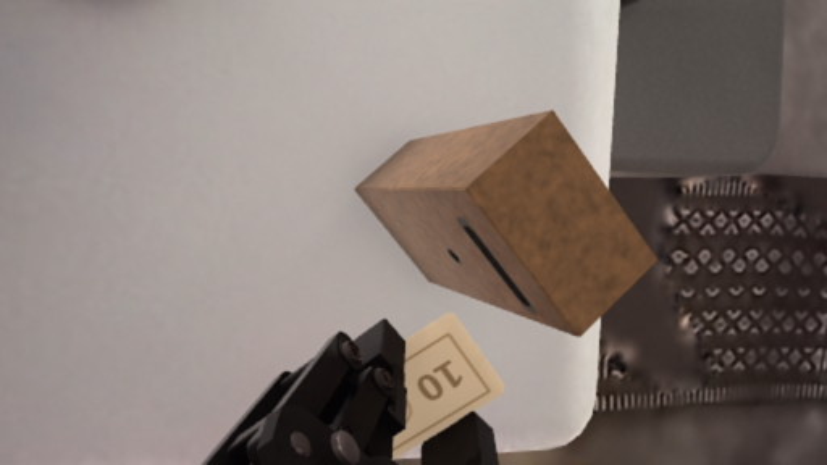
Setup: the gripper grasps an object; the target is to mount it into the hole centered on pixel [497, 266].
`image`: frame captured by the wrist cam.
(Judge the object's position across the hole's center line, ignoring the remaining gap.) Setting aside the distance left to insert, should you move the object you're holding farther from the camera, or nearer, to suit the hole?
Nearer

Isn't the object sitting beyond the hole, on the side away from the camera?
Yes

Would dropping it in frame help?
No

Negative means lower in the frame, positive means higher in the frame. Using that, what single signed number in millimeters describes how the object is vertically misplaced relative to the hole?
-12.1 mm

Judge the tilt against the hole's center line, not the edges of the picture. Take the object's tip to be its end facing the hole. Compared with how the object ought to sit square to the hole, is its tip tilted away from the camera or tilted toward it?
Toward it

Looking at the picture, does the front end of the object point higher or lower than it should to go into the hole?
lower

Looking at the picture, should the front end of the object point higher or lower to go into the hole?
higher
